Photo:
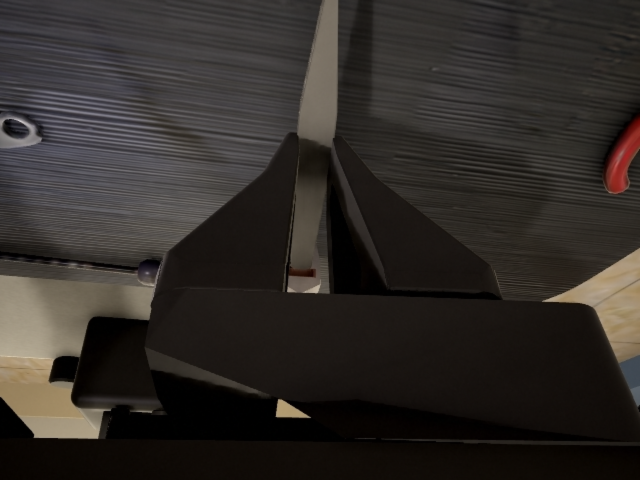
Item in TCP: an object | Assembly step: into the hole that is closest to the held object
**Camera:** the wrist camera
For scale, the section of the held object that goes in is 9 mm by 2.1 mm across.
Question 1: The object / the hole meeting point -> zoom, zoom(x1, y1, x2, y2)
zoom(250, 190, 350, 290)
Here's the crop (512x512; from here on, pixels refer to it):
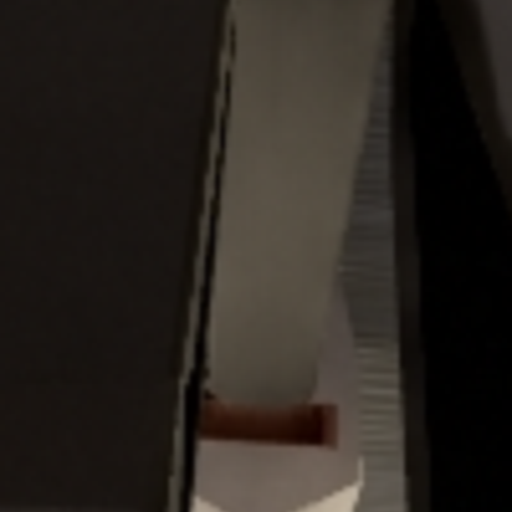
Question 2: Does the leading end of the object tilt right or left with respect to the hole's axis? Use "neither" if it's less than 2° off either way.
Right
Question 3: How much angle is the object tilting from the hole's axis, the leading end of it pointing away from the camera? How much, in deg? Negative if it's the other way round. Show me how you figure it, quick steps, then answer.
If it were straight, the object would be seen about 28° from end-on
It's seen about 36° from end-on
Its rear end leans 36 - 28 = 8° away from the camera, so its leading end points toward the camera
So: -8
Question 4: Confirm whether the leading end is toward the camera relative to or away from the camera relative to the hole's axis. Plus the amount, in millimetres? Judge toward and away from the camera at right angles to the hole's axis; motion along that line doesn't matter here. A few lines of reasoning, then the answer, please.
Leading end at (259, 396), hole at (257, 421)
Gap along the axis ≈ 0.6 mm
Pushed straight in, it lands at (258, 400)
Its miss has a component of 20.0 px away from the camera
Scale that way ≈ 12.09 px/mm
Offset = 20.0 / 12.09 = 1.7 mm
So: Away, 1.7 mm
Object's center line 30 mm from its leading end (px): (288, 122)
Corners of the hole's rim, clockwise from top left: (189, 397), (324, 406), (324, 444), (188, 436)
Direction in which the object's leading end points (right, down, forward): [-0.09, 0.63, 0.77]
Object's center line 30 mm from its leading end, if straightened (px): (316, 185)
